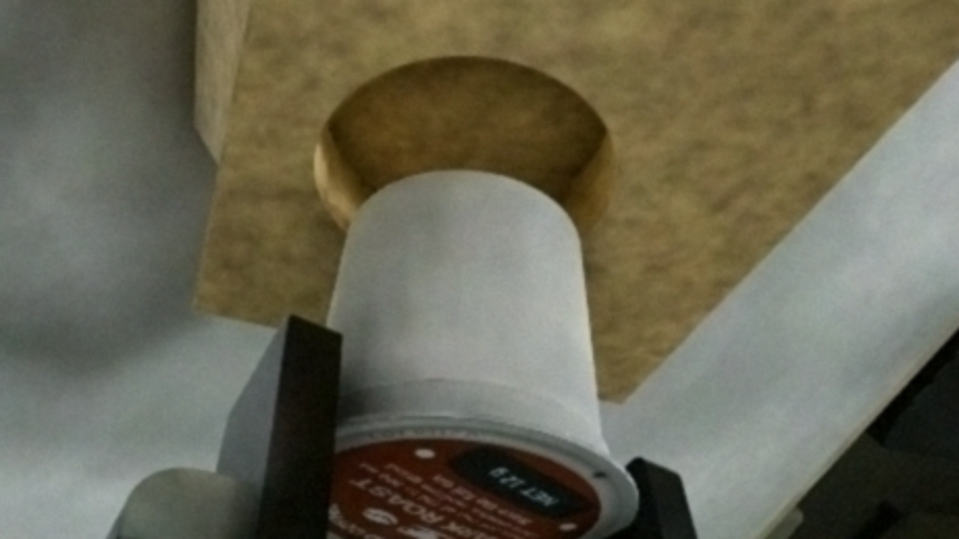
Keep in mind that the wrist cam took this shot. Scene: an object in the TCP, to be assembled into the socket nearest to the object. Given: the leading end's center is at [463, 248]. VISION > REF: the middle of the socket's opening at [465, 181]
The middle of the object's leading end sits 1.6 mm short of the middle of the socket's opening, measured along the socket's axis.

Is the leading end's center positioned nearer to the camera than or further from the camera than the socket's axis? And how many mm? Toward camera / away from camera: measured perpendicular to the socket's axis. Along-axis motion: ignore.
Further, 13.1 mm
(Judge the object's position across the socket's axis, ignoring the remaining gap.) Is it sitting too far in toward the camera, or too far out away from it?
Too far out away from it
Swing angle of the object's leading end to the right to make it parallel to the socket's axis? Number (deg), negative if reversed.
-1
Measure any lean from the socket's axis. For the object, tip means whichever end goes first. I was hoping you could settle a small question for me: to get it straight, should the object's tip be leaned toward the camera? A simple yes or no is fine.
No
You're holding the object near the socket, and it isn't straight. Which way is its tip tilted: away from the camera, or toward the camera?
toward
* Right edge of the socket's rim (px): [615, 185]
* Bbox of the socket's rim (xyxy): [314, 56, 617, 277]
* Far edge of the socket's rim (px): [462, 277]
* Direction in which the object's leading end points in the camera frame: [0.05, -0.85, 0.52]
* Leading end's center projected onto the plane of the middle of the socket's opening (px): [463, 240]
